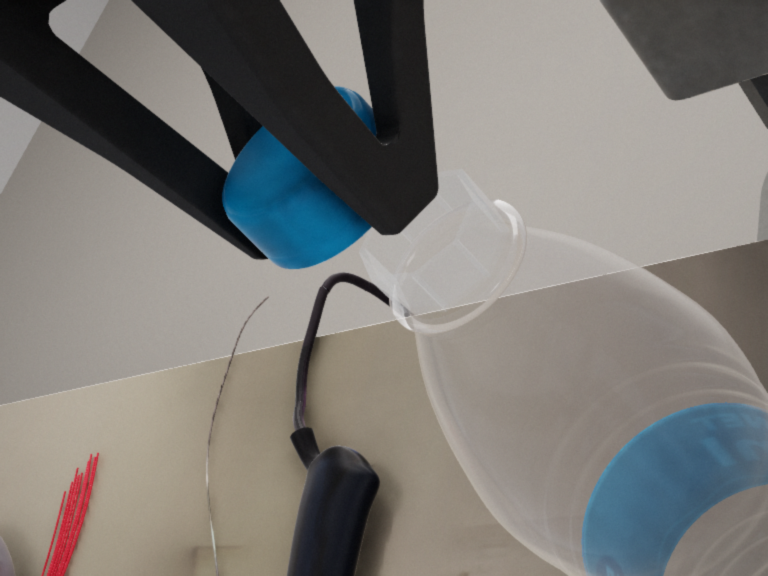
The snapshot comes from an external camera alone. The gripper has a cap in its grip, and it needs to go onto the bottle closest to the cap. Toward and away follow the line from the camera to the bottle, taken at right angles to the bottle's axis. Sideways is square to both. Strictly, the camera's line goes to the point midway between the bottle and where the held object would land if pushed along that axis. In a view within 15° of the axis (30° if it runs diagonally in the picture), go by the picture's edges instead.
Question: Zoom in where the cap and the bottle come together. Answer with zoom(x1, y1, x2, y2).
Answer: zoom(200, 0, 560, 360)
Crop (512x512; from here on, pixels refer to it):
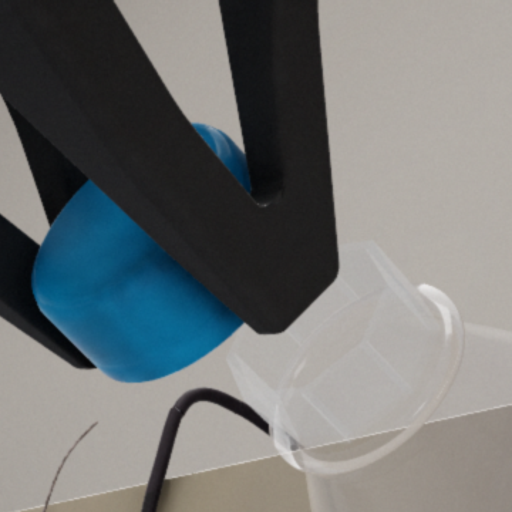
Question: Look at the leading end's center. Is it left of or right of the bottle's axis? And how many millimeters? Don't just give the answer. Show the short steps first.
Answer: Leading end at (192, 284), bottle at (308, 319)
Gap along the axis ≈ 12.1 mm
Pushed straight on, it lands at (248, 340)
Its miss has a component of 56.8 px left
Scale that way ≈ 7.56 px/mm
Offset = 56.8 / 7.56 = 7.5 mm
=> 7.5 mm left
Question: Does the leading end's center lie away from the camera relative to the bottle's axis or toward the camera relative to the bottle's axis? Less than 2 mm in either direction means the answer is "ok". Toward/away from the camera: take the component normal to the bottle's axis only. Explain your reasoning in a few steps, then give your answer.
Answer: Leading end at (192, 284), bottle at (308, 319)
Gap along the axis ≈ 12.1 mm
Pushed straight on, it lands at (248, 340)
Its miss has a component of 27.5 px away from the camera
Scale that way ≈ 4.13 px/mm
Offset = 27.5 / 4.13 = 6.7 mm
=> Away
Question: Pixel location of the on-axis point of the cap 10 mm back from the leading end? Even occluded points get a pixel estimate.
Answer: (144, 234)
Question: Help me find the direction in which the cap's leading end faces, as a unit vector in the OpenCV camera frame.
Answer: [0.58, 0.59, 0.55]
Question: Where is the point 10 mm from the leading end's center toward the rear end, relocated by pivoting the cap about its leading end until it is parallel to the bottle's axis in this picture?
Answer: (144, 236)
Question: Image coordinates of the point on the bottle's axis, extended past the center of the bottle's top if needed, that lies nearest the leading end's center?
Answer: (253, 262)
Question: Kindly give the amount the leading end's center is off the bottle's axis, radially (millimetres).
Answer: 10.0
